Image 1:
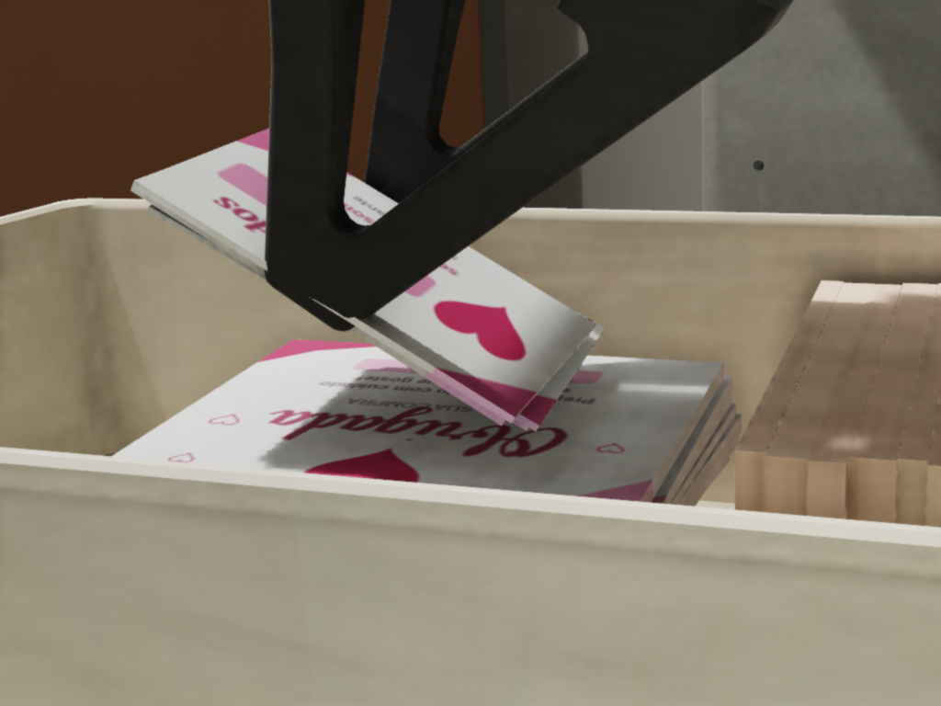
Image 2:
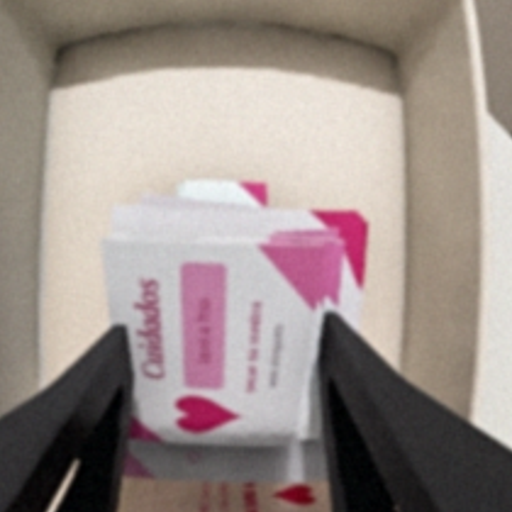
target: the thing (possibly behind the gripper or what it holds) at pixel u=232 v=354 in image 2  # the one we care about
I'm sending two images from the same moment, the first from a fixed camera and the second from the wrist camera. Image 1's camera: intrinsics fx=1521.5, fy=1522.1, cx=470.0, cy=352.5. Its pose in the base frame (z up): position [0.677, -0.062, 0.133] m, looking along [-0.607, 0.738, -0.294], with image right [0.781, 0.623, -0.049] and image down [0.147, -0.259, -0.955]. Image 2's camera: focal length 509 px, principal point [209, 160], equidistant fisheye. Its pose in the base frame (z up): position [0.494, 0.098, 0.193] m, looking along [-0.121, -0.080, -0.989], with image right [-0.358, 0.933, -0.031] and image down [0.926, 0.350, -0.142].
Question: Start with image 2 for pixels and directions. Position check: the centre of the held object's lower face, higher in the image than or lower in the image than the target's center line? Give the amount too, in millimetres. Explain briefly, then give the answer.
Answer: Leading end at [237, 352], target at [232, 354]
Gap along the axis ≈ 21.8 mm
Pushed straight on, it lands at [236, 334]
Its miss has a component of 19.6 px toward the top of the picture
Scale that way ≈ 3.44 px/mm
Offset = 19.6 / 3.44 = 5.7 mm
Final answer: 5.7 mm higher
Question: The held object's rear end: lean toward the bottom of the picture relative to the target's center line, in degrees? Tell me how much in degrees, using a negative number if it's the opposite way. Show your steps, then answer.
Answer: Leading end at [237, 352]
10 mm back along its center line: [237, 383]
If it were straight, that would be at [239, 363]
The difference has a component of 21.5 px toward the bottom of the picture
At about 4.3 px/mm, that's 21.5 / 4.3 = 5.0 mm
Its rear end leans asin(5.0 / 10) = 30° that way, so its leading end points toward the top of the picture
Final answer: 30
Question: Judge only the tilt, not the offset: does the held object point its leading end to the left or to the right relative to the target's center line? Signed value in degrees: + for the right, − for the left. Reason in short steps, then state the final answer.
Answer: Leading end at [237, 352]
10 mm back along its center line: [237, 383]
If it were straight, that would be at [239, 363]
The difference has a component of 1.2 px to the left
At about 4.59 px/mm, that's 1.2 / 4.59 = 0.3 mm
Its rear end leans asin(0.3 / 10) = 2° that way, so its leading end points to the right
Final answer: 2
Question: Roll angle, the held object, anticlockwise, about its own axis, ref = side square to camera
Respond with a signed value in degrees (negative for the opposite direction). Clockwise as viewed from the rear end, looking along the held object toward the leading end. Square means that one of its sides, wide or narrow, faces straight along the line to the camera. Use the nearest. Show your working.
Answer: Across its leading end, its midline runs from [136, 348] to [338, 352]
Square to the camera, that would run from [136, 349] to [339, 350]
So it's rolled about 1° clockwise
Final answer: -1
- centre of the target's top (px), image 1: [429, 411]
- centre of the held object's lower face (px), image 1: [390, 277]
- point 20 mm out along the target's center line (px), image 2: [233, 373]
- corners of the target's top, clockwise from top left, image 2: [111, 203], [360, 209], [345, 480], [108, 475]
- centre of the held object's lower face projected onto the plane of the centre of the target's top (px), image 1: [398, 407]
